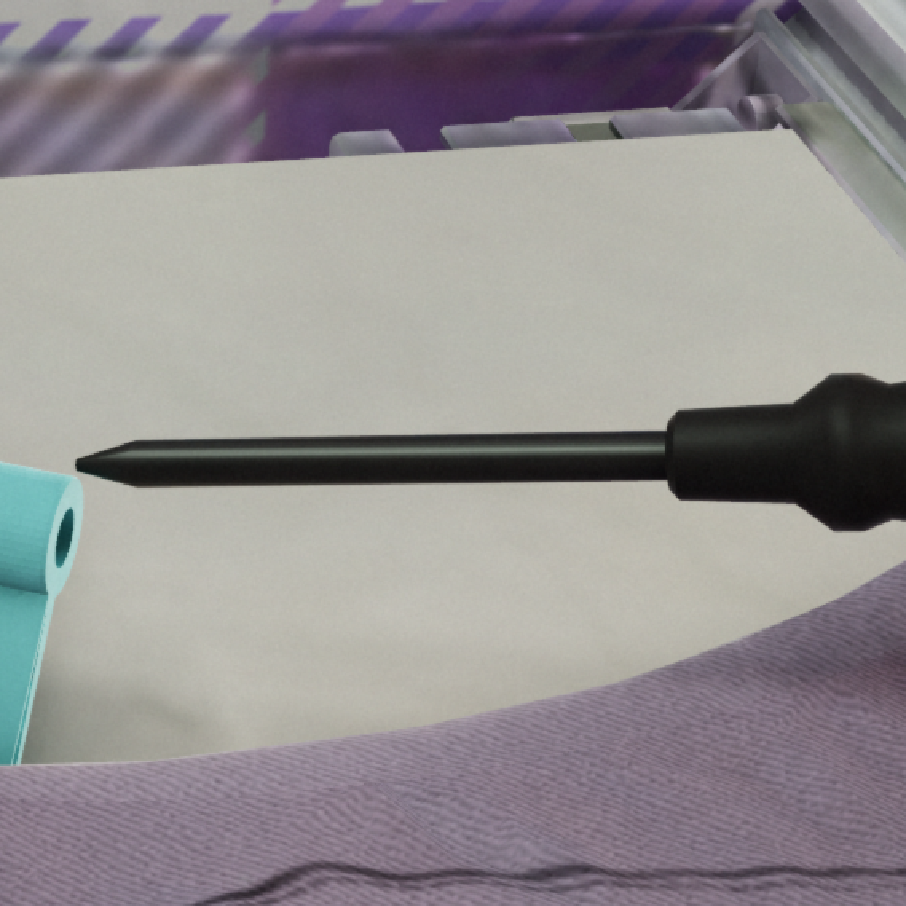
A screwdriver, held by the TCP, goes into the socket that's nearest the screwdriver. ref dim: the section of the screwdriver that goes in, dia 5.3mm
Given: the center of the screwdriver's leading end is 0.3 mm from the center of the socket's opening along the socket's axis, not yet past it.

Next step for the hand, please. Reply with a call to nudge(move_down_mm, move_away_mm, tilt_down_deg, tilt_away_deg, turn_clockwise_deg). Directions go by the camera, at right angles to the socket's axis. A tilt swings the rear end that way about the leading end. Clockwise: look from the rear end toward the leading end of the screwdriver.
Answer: nudge(8.2, 2.5, 12, 4, 0)
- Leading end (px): (77, 465)
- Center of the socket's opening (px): (64, 537)
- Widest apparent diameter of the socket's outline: 62 px
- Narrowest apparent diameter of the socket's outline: 15 px
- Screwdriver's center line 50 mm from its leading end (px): (524, 457)
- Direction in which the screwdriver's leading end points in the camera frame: [-0.96, 0.02, 0.27]
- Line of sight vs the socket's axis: 76°
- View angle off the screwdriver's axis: 73°
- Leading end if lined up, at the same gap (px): (67, 538)
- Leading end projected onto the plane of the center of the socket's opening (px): (74, 464)
